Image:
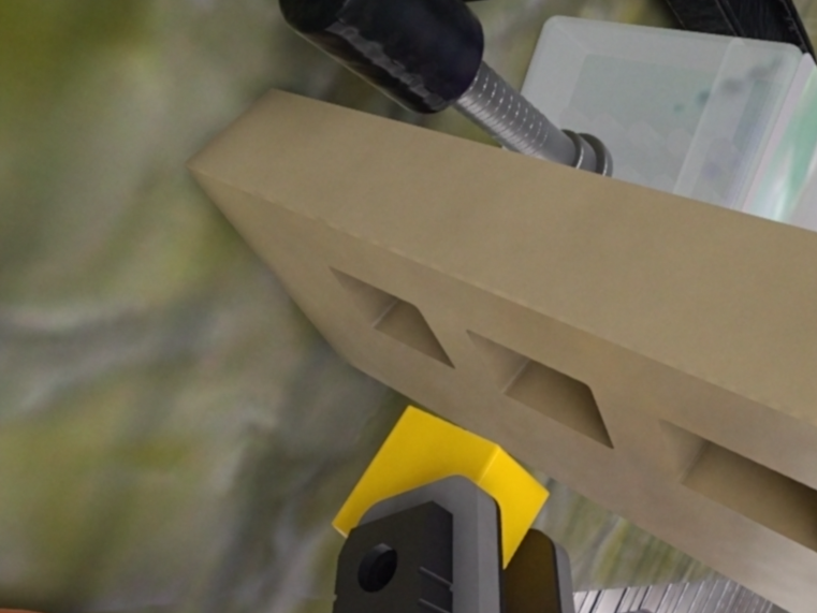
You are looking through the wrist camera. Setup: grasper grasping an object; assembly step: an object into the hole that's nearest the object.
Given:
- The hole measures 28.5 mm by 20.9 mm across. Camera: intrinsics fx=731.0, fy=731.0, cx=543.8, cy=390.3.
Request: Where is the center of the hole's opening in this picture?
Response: (540, 389)
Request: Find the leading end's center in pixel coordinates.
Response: (478, 448)
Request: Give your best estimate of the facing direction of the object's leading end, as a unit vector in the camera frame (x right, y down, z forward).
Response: [0.52, -0.81, 0.26]
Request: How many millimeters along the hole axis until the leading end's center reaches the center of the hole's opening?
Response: 15.7 mm
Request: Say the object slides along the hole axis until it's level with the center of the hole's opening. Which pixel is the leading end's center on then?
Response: (532, 381)
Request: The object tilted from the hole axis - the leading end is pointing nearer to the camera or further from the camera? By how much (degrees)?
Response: nearer, 4 degrees
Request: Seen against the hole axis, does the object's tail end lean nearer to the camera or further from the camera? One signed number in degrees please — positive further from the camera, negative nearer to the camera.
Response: 4
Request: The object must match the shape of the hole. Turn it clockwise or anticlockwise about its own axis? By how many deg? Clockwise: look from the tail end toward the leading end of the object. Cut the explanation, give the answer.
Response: clockwise, 10 degrees
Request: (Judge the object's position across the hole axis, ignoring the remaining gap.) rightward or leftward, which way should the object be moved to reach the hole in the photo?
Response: rightward
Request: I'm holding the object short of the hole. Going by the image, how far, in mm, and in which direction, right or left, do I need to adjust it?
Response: 2.0 mm, right
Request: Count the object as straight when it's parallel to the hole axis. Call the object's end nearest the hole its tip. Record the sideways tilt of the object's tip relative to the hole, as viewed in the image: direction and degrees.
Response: Left, 6°
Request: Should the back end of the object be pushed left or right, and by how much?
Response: Left, 6°
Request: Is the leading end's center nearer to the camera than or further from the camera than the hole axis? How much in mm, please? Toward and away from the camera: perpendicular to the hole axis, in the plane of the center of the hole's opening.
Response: nearer, 0.7 mm
